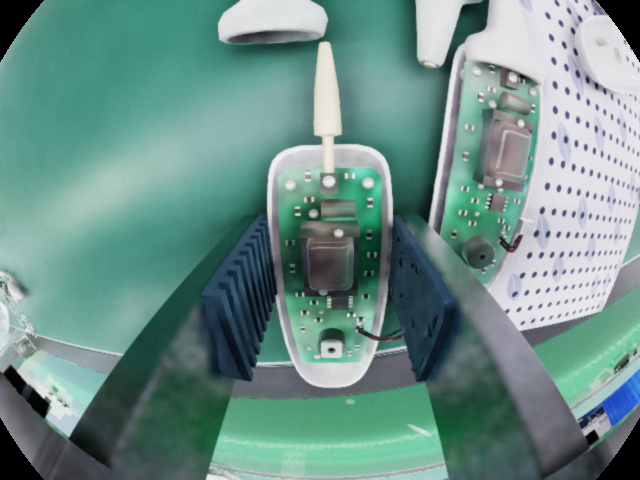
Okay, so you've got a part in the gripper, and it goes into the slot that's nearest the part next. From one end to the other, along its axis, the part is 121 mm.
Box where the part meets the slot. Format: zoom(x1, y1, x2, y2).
zoom(190, 0, 530, 340)
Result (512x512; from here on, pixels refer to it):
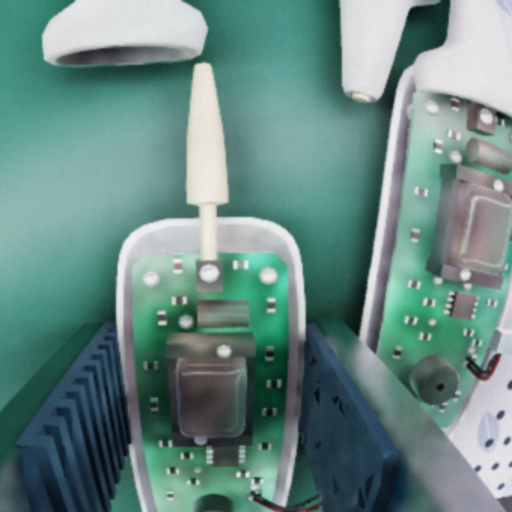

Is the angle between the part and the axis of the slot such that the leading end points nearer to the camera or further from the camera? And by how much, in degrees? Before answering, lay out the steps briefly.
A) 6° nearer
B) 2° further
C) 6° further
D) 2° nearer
Leading end at (202,65)
50 mm back along its center line: (211,349)
If it were straight, that would be at (188,338)
The difference has a component of 13.1 px nearer to the camera
At about 2.35 px/mm, that's 13.1 / 2.35 = 5.6 mm
Its back end leans asin(5.6 / 50) = 6° that way, so its leading end points further from the camera
Answer: C

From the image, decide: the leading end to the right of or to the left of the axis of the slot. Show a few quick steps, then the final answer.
Leading end at (202,65), slot at (120,55)
Gap along the axis ≈ 0.9 mm
Pushed straight in, it lands at (203,61)
Its miss has a component of 83.1 px to the right
Scale that way ≈ 6.18 px/mm
Offset = 83.1 / 6.18 = 13.4 mm
Answer: right

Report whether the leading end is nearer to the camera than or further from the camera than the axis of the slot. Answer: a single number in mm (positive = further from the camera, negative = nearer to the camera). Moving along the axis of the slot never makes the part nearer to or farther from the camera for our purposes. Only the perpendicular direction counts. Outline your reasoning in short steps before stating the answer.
Leading end at (202,65), slot at (120,55)
Gap along the axis ≈ 0.9 mm
Pushed straight in, it lands at (203,61)
Its miss has a component of 2.9 px further from the camera
Scale that way ≈ 1.75 px/mm
Offset = 2.9 / 1.75 = 1.7 mm
Answer: 1.7

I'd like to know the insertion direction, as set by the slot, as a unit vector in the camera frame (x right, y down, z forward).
[0.05, -0.89, -0.46]

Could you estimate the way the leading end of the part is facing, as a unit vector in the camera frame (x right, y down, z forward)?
[-0.03, -0.93, -0.36]

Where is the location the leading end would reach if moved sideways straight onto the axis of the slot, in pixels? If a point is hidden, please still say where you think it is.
(120,60)
